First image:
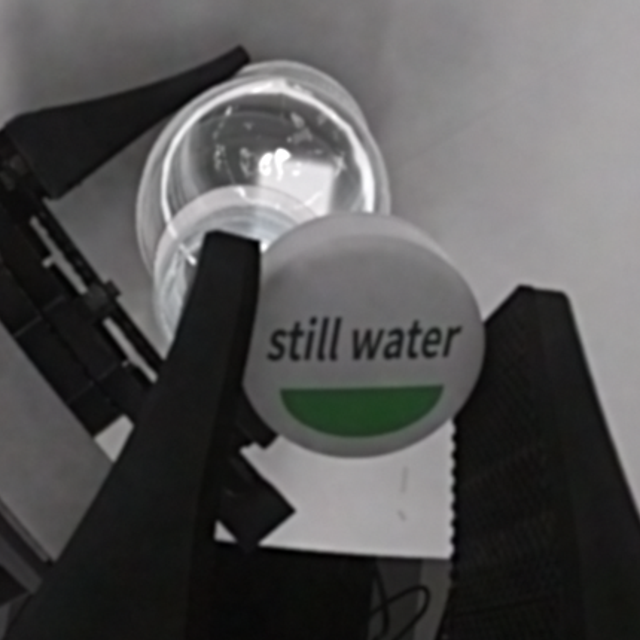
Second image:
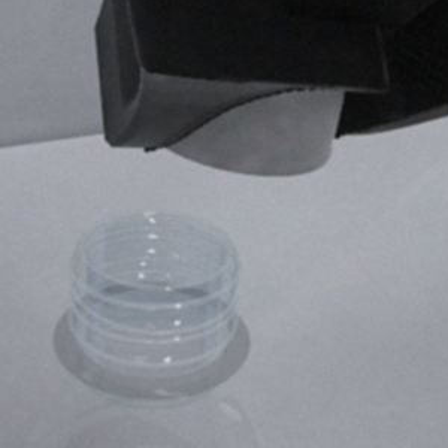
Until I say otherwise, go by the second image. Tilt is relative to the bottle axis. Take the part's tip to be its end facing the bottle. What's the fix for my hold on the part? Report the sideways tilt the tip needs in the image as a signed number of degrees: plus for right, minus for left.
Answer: 6°

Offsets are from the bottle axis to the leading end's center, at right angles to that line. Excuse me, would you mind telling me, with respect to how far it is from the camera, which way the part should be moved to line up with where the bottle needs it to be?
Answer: Nearer the camera

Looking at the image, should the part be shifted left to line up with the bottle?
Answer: Yes
